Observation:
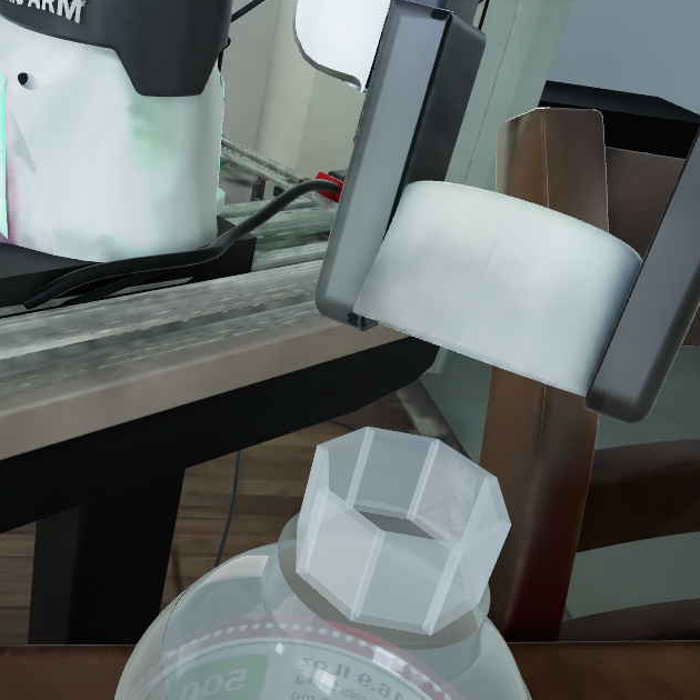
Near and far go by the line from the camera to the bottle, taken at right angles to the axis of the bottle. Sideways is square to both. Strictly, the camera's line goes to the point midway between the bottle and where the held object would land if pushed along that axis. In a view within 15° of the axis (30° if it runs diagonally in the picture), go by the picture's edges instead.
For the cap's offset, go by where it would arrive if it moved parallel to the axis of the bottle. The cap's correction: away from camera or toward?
Toward the camera.

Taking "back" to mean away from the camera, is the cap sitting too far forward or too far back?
too far back

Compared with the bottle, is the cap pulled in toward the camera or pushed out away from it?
Pushed out

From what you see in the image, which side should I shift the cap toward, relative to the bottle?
The left

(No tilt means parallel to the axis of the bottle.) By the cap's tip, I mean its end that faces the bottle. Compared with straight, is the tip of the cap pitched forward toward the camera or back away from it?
The tip is pitched forward toward the camera.

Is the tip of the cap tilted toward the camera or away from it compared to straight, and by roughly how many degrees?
Toward the camera, 25°

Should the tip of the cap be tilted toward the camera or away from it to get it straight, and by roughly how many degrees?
Away from the camera, 25°

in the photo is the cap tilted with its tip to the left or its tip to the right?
left

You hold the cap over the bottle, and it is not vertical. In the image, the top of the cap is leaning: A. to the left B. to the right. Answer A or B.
B
